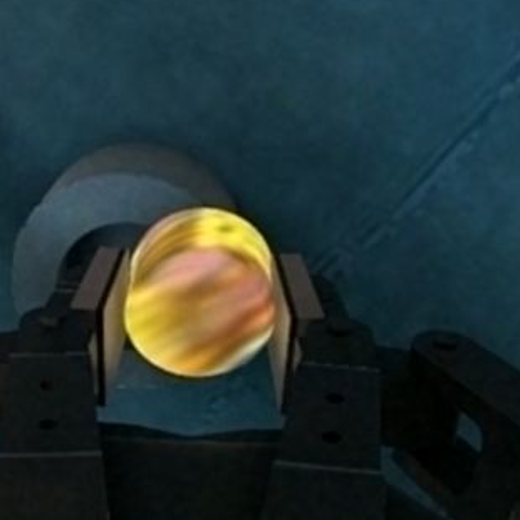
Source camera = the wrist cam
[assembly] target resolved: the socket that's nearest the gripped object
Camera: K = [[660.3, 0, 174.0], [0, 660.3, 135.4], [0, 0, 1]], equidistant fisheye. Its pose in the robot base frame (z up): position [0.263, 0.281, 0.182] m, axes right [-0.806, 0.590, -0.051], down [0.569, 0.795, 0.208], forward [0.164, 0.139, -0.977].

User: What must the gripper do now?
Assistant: Swing the gripped object's back end 5° towards the camera, pivoting on its leading end. Shift the gripped object 18.4 mm left and 14.8 mm away from the camera. Then guide it straight in.
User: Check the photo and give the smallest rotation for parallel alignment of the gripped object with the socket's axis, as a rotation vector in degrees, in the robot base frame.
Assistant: [3, -3, 0]
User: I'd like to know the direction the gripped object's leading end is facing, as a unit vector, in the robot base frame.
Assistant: [-0.06, -0.06, -1.00]
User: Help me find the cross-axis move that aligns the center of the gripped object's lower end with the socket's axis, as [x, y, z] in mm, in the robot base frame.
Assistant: [23.4, -2.6, 0.0]
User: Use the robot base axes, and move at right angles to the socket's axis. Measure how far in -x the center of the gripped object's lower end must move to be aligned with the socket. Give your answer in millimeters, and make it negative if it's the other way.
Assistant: -23.4
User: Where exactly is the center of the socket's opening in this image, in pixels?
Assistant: (126, 289)
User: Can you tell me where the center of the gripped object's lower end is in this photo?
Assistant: (201, 271)
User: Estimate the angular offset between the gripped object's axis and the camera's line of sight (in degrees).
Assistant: 28°
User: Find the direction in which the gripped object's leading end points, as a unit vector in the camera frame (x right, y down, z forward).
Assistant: [0.07, -0.29, 0.96]
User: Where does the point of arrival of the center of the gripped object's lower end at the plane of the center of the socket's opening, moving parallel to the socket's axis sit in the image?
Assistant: (201, 251)
